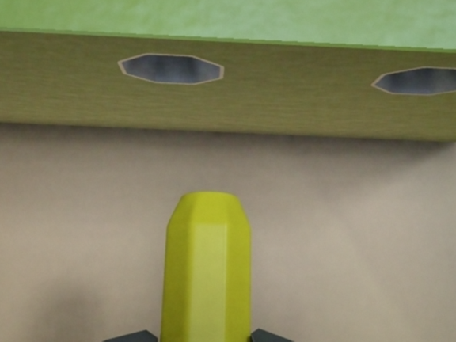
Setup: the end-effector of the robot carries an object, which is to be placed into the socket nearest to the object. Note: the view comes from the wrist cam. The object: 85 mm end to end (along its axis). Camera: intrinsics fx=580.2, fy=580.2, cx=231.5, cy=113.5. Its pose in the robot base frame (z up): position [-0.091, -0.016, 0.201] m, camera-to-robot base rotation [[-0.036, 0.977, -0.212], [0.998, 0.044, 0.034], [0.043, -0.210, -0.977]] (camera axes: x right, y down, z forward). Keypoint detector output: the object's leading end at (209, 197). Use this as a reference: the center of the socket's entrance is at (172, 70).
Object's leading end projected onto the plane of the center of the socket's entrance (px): (215, 71)

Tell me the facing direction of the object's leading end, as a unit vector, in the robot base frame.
[-0.99, -0.01, -0.17]
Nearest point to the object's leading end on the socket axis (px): (164, 196)
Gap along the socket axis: 28.1 mm
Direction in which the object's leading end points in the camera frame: [0.02, -0.93, 0.37]

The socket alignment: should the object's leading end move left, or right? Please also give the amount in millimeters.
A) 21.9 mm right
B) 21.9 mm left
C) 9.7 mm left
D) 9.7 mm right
C

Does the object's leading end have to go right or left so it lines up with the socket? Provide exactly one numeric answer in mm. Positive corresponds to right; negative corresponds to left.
-9.7

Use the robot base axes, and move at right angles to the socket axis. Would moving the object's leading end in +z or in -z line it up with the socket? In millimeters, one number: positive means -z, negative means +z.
1.0

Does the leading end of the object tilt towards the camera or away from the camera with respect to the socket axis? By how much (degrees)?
9.7° away

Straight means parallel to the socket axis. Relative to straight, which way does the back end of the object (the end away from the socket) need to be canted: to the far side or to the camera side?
Far side

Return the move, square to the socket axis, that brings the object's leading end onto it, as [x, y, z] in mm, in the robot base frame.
[0.0, -9.8, -1.0]

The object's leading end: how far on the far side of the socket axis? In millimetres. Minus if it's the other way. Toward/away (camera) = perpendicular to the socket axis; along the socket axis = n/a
-1.3

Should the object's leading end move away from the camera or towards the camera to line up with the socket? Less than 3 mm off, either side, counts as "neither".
neither
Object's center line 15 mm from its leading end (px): (207, 269)
